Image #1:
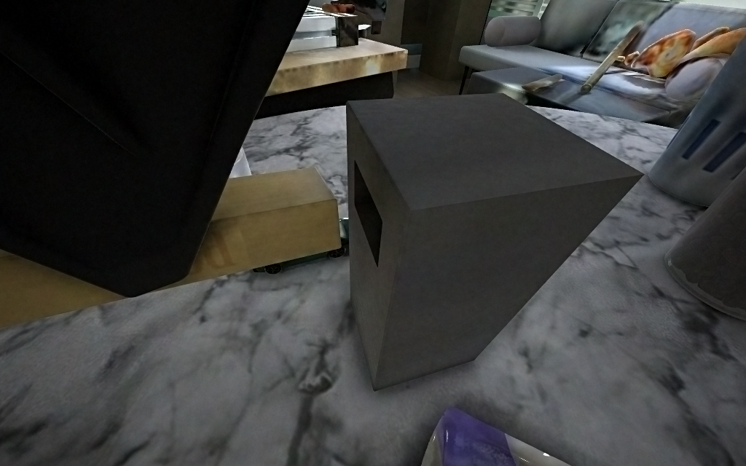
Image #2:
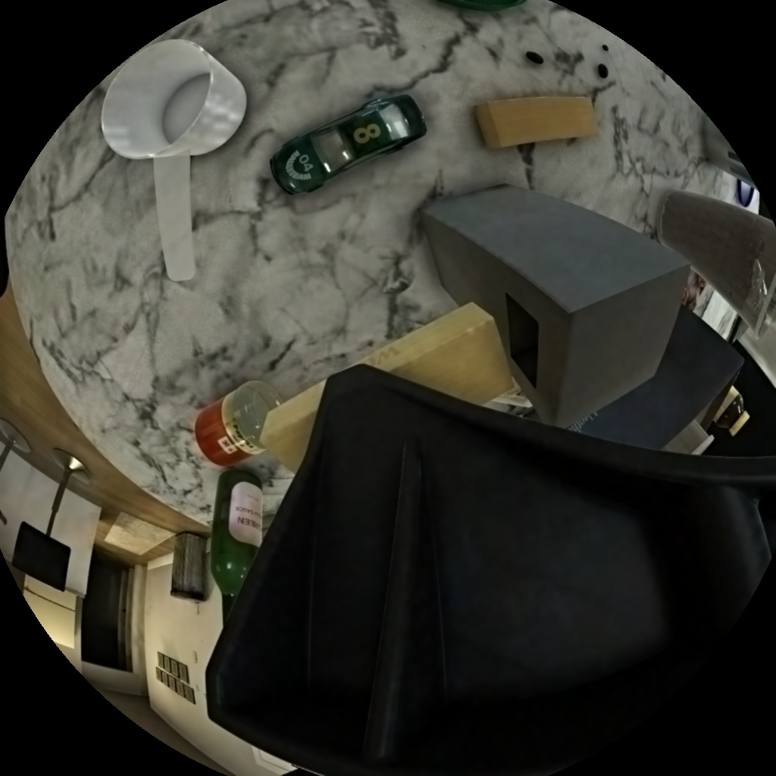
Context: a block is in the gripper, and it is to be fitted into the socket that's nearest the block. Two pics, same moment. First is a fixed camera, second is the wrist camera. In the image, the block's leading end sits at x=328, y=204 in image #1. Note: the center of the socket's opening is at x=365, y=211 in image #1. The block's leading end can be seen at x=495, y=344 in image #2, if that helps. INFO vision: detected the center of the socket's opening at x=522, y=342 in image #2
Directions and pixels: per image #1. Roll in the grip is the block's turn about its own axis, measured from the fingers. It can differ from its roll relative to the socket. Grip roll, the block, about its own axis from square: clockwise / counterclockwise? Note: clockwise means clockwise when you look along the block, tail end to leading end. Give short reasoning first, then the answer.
Across its leading end, its midline runs from x=325, y=180 to x=330, y=225
Square in the fingers, that would run from x=326, y=183 to x=329, y=223
So it's rolled about 12° counterclockwise
Answer: counterclockwise

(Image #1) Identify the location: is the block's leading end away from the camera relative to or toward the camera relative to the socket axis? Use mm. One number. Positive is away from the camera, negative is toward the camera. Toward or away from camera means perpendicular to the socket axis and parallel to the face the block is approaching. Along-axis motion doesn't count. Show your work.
Image #1: leading end at x=328, y=204, socket at x=365, y=211
Image #2: leading end at x=495, y=344, socket at x=522, y=342
Let g be the gap along the axis, d the offset away from image #1's camera, and s the offset downward in image #1
s ≈ -3.5 mm
In image #1 it looks 10.4 mm out along the axis: 0.98 g + 0.21 d = 10.4
In image #2 it looks -2.5 mm across the axis (down is positive): -0.99 d - 0.11 s = -2.5
Solving: g = 10.0 mm, d = 2.9 mm
Answer: 2.9

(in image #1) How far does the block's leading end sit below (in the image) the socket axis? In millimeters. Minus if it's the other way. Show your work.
Leading end at x=328, y=204, socket at x=365, y=211
Gap along the axis ≈ 10.0 mm
Pushed straight in, it lands at x=361, y=199
Its miss has a component of 12.0 px up in the image
Scale that way ≈ 3.44 px/mm
Offset = 12.0 / 3.44 = 3.5 mm
Answer: -3.5

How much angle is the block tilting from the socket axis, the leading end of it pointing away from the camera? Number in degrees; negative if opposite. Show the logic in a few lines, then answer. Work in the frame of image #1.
Leading end at x=328, y=204
50 mm back along its center line: x=115, y=242
If it were straight, that would be at x=124, y=232
The difference has a component of 12.8 px toward the camera
At about 2.91 px/mm, that's 12.8 / 2.91 = 4.4 mm
Its tail end leans asin(4.4 / 50) = 5° that way, so its leading end points away from the camera
Answer: 5

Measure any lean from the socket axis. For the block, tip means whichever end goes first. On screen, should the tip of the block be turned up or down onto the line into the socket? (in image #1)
down

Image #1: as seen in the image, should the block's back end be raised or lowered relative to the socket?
it should be raised.

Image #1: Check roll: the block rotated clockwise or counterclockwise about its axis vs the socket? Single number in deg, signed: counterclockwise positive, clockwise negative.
13
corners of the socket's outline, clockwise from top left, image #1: x=354, y=158, x=382, y=221, x=377, y=268, x=354, y=204
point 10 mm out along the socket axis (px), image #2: x=495, y=353
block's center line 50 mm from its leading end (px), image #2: x=347, y=420
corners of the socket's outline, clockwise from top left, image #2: x=505, y=291, x=538, y=322, x=535, y=390, x=510, y=356
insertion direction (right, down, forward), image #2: [0.92, -0.38, -0.11]
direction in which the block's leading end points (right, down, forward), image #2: [0.88, -0.45, -0.15]
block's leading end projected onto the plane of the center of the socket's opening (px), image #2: x=523, y=332
